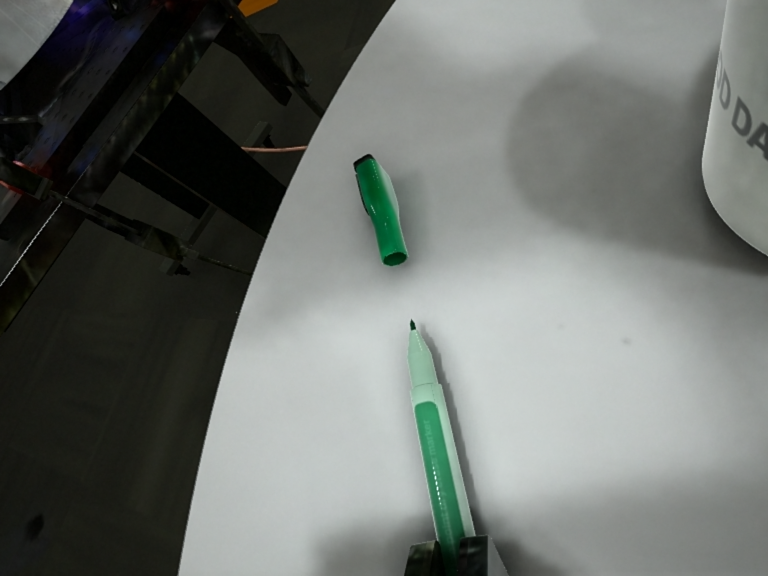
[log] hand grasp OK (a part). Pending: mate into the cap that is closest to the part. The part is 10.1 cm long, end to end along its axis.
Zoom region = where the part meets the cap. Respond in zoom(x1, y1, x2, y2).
zoom(330, 220, 510, 400)
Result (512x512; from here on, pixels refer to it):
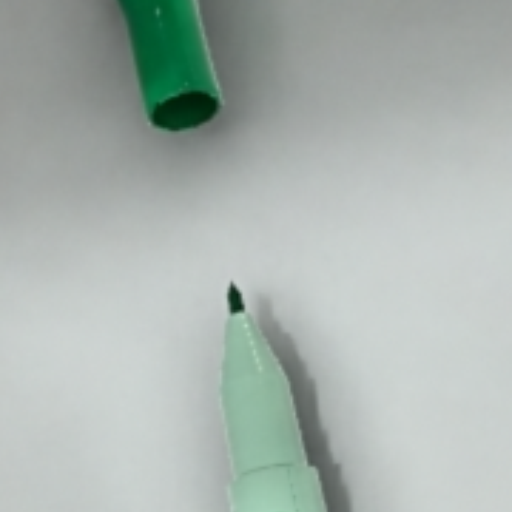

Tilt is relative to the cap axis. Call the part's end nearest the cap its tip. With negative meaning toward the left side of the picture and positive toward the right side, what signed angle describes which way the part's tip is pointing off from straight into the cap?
+3°

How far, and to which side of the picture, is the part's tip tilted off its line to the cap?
3° to the right

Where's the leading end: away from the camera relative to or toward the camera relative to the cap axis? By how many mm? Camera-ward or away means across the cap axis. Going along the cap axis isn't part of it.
1 mm away

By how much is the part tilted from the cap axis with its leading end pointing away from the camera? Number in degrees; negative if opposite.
+2

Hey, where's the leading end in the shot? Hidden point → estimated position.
(231, 280)

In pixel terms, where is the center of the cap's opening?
(184, 111)

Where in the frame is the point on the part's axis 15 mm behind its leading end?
(254, 395)

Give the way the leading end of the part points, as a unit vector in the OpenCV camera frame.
[-0.15, -0.86, 0.49]

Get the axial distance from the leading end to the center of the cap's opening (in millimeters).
25

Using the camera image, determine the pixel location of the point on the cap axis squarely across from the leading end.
(229, 278)

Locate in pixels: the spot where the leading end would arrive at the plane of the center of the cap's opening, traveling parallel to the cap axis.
(186, 113)

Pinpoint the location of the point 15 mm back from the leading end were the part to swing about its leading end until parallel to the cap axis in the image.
(261, 394)
